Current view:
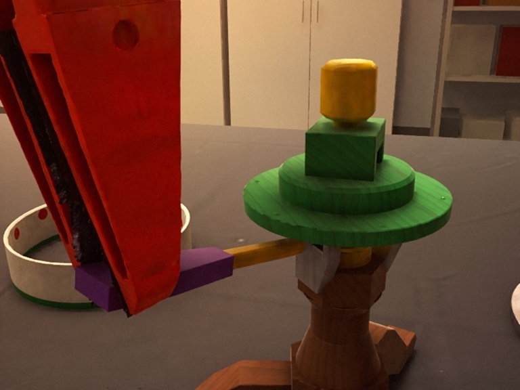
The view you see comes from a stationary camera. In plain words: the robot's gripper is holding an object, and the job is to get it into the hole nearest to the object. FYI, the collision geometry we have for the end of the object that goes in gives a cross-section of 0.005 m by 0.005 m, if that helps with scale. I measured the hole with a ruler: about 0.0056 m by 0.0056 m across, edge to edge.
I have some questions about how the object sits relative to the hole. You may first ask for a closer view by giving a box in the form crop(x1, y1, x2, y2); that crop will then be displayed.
crop(220, 160, 350, 290)
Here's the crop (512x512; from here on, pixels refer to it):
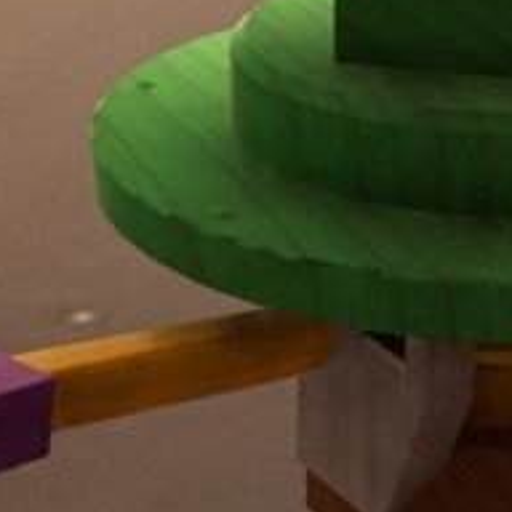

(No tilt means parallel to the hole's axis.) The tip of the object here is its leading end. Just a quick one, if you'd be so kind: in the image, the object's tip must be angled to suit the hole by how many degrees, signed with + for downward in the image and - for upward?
-2°

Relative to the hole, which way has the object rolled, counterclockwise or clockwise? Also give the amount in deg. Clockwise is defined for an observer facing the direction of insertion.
4° counterclockwise

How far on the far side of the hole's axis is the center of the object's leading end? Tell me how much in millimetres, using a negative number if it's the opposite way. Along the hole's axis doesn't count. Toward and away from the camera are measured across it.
+0.4

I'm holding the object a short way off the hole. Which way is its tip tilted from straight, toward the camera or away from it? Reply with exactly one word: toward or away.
away

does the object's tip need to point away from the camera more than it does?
no

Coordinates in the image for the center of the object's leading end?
(325, 333)

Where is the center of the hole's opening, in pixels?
(382, 320)

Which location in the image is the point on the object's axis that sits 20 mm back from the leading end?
(152, 369)

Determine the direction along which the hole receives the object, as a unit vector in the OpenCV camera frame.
[0.88, -0.18, 0.44]

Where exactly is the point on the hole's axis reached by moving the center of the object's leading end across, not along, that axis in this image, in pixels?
(327, 334)

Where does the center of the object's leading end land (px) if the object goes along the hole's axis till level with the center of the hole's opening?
(379, 319)
